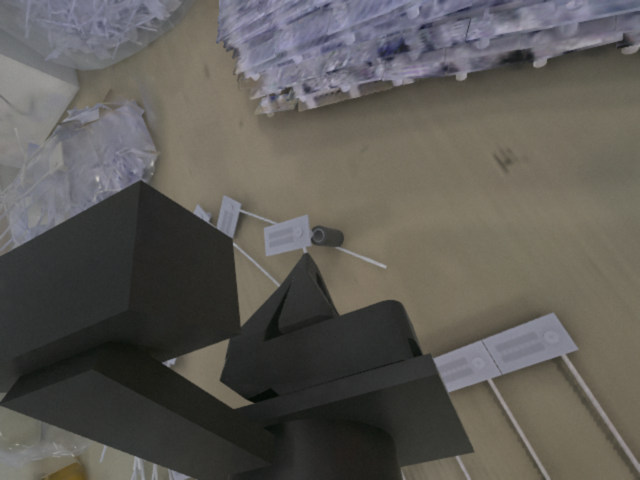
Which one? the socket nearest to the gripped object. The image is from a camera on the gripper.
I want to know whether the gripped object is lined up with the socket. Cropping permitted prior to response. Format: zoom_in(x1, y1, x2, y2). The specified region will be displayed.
zoom_in(260, 180, 360, 280)
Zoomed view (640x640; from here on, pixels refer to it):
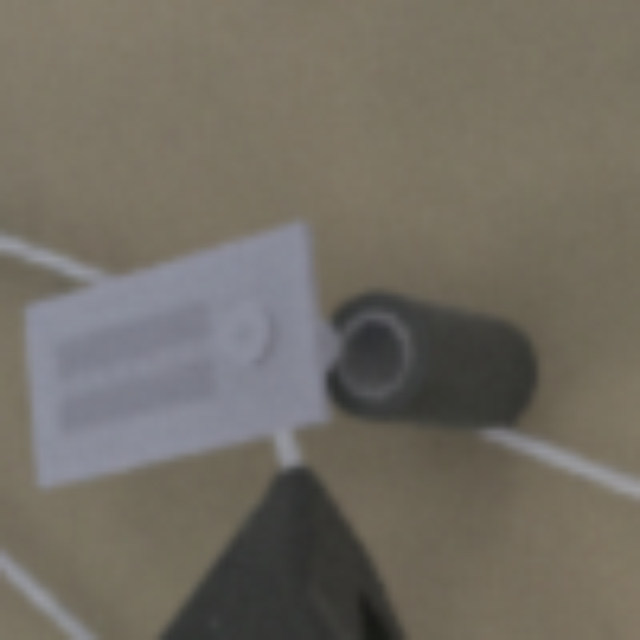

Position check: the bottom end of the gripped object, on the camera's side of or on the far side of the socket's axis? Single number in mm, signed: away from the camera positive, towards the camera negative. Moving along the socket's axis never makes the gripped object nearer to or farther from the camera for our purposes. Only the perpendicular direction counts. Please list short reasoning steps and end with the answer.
Leading end at (315, 348), socket at (372, 355)
Gap along the axis ≈ 11.5 mm
Pushed straight in, it lands at (368, 357)
Its miss has a component of 3.7 px away from the camera
Scale that way ≈ 7.93 px/mm
Offset = 3.7 / 7.93 = 0.5 mm
Answer: +0.5

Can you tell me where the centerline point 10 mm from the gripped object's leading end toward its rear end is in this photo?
(255, 336)

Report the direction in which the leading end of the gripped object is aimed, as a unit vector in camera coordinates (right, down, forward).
[0.57, 0.10, 0.82]

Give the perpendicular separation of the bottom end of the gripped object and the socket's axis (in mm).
0.5 mm
